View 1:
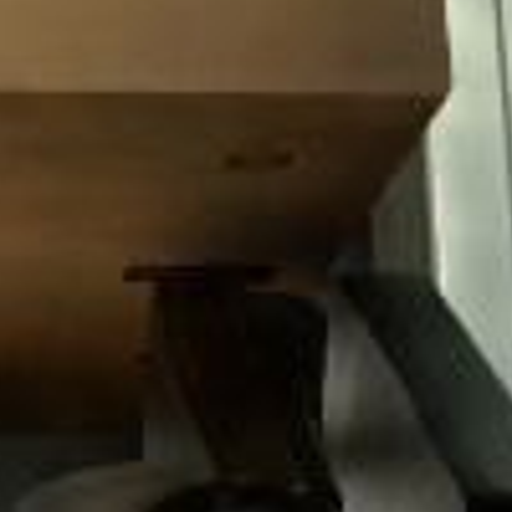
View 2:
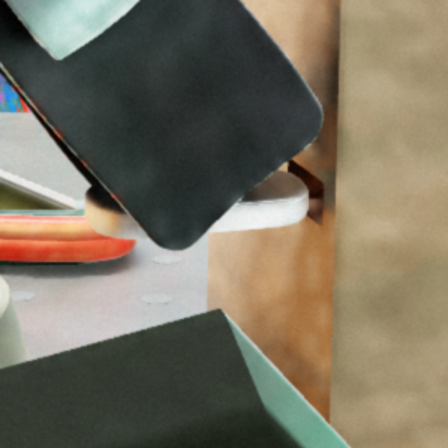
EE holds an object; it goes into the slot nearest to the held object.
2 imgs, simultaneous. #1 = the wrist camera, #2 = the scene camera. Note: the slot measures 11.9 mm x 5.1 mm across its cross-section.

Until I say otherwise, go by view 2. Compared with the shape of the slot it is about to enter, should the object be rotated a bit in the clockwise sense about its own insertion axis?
No
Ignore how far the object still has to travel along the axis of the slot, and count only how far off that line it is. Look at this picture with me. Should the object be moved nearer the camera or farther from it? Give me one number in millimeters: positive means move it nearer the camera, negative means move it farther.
-5.2 mm
